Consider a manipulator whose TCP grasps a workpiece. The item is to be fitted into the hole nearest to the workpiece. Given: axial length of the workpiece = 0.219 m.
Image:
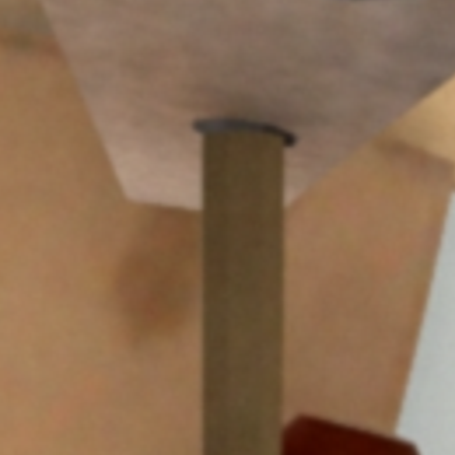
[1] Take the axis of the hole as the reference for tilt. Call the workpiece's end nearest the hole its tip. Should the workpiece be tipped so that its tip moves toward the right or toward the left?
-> Its tip should move toward the right.
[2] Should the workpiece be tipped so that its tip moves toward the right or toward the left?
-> Its tip should move toward the right.
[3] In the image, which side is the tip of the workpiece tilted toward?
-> Left
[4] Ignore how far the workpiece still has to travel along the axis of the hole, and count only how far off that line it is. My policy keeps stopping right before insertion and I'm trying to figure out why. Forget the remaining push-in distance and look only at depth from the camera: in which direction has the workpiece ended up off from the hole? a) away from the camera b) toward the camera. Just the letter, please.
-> b
